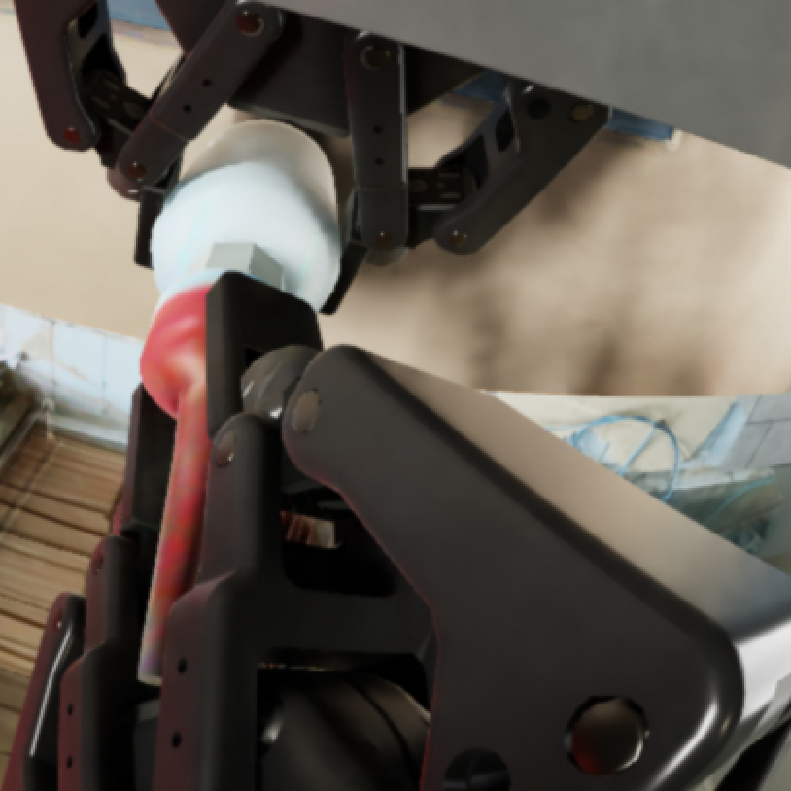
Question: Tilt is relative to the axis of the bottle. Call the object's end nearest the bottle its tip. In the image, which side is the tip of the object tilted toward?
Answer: Left

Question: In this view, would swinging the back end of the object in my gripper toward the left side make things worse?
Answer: No

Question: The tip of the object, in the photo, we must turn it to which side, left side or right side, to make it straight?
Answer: right

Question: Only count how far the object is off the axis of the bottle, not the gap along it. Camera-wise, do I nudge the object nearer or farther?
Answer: farther

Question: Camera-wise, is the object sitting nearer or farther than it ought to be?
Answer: nearer

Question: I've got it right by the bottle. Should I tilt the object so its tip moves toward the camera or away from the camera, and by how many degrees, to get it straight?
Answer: Tip away from the camera, 8°

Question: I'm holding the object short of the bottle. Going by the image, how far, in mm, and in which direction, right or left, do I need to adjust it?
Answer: 1 mm, right

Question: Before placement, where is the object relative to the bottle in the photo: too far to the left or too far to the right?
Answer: It's too far to the left.
